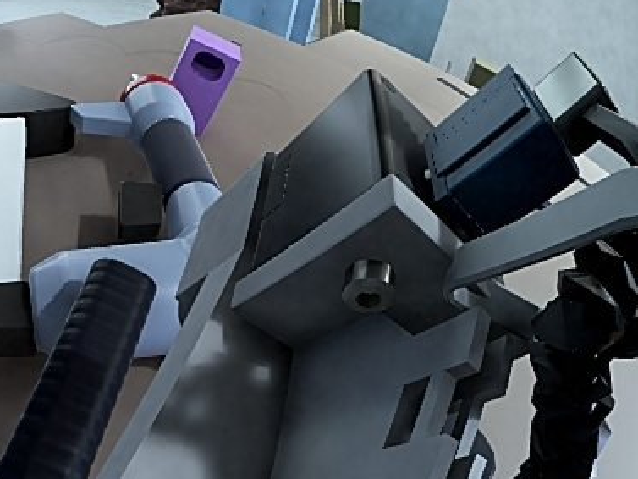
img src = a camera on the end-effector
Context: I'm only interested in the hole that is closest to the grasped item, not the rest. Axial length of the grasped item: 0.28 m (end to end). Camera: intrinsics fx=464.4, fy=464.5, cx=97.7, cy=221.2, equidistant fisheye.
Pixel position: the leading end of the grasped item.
(123, 279)
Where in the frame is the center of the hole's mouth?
(207, 66)
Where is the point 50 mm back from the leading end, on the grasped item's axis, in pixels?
(83, 377)
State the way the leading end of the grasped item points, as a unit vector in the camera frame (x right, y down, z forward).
[0.32, -0.63, 0.71]
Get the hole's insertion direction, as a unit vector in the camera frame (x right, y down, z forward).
[0.25, -0.61, 0.75]
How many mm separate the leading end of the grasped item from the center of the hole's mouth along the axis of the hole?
Can't tell exactly at this size: probably 245 to 290 mm. A closer look would help.
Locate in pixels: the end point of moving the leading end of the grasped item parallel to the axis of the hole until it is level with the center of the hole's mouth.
(185, 59)
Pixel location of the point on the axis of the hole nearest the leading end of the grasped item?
(172, 294)
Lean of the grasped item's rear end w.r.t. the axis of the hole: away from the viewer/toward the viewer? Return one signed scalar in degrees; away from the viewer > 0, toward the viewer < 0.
2
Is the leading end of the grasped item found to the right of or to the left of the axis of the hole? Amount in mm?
left, 21.9 mm
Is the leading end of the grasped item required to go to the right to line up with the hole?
yes
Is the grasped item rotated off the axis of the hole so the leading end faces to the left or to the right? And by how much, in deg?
right, 4°
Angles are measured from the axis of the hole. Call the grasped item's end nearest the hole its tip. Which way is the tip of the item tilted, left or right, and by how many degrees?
Right, 4 degrees
